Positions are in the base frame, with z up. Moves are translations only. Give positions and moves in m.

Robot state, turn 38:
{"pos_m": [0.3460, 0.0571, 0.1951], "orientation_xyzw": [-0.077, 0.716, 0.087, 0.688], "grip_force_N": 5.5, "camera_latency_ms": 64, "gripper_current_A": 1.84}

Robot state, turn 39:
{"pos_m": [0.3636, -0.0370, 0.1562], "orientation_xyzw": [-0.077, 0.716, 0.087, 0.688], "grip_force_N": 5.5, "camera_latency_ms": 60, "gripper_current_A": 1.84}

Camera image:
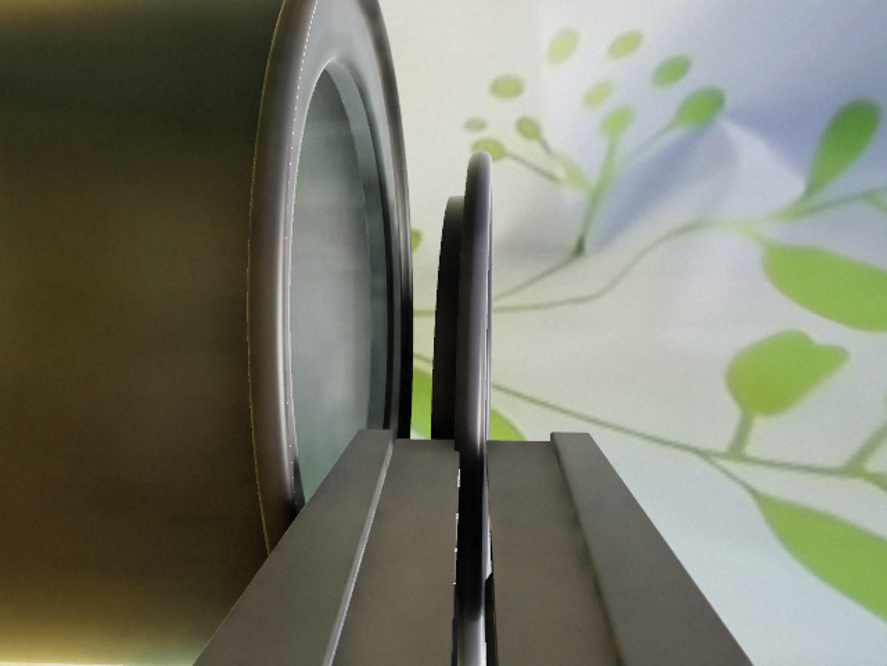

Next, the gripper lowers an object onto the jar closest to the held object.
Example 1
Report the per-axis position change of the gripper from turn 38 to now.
[0.0176, -0.0941, -0.0389]

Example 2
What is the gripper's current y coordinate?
-0.0370 m
